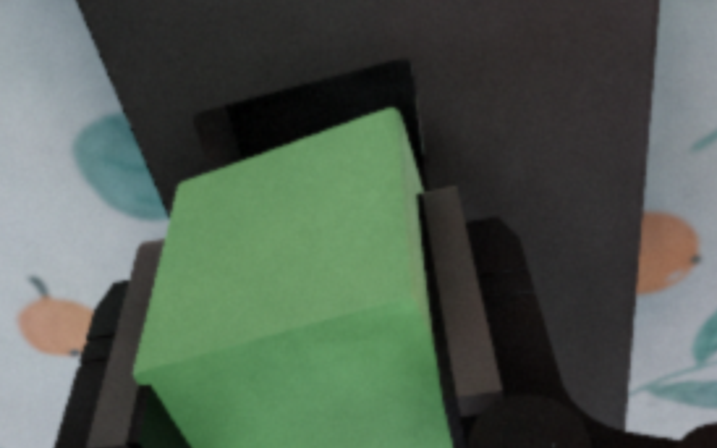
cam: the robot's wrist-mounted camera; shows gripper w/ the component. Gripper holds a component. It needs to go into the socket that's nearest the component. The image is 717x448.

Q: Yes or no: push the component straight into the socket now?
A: No. Swing the component's rear end 2° closer to the camera, pivoting on its leading end. Turn it 6° clockwise, as seen from its rear end. Shift the component 1.8 mm closer to the camera. Then guide it straight in.

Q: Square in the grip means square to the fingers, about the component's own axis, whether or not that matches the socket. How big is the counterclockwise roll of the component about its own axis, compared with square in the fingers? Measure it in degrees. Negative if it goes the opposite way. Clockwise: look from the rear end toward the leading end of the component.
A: +5

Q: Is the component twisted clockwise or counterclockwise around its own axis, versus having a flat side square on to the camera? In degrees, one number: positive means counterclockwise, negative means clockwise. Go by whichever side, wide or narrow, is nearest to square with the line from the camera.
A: +19
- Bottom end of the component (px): (317, 222)
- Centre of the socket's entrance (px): (319, 172)
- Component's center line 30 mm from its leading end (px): (315, 365)
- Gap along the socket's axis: 12.4 mm
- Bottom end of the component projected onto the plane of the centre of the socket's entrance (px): (318, 180)
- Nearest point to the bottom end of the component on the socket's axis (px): (318, 214)
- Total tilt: 3°
